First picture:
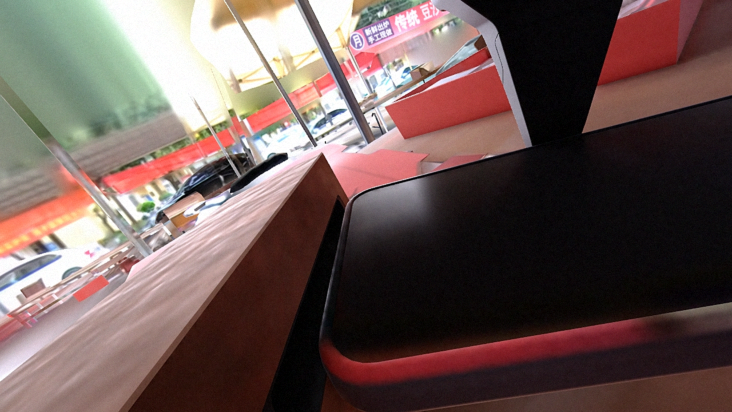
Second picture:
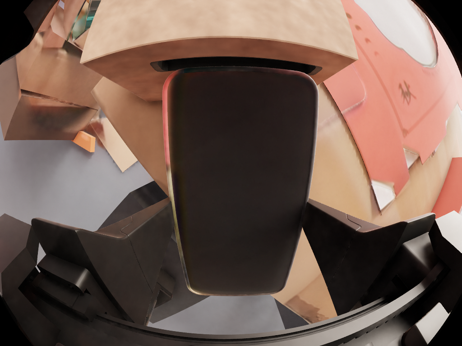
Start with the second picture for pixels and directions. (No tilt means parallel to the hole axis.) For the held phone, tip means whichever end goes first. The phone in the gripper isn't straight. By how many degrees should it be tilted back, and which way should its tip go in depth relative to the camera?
10.5°, tip away from the camera

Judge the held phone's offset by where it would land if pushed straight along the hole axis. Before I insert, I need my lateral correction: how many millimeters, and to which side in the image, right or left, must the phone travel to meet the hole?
1.8 mm, left

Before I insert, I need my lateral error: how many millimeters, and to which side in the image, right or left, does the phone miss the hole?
1.8 mm, right

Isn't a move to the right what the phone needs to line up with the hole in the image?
No
